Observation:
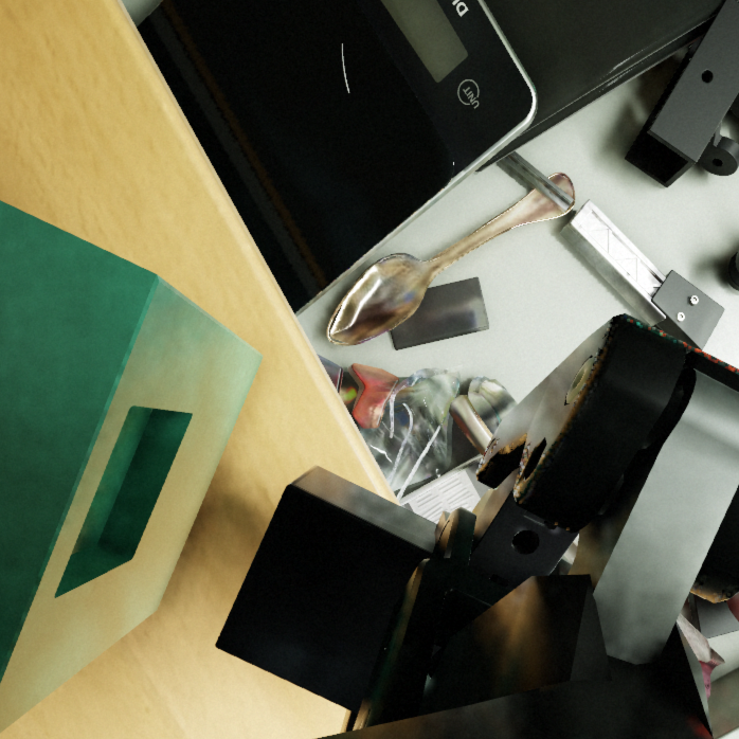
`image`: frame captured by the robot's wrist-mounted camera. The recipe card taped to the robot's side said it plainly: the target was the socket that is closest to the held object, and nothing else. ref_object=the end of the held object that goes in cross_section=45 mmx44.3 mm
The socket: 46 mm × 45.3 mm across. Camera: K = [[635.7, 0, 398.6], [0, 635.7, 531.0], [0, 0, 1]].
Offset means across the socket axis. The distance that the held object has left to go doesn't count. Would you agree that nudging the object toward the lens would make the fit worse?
No
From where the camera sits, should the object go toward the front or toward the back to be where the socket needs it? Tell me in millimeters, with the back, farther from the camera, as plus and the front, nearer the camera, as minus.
-9.3 mm
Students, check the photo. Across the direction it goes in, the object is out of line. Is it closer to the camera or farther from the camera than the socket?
Farther
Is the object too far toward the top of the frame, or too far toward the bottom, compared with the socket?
Too far toward the top
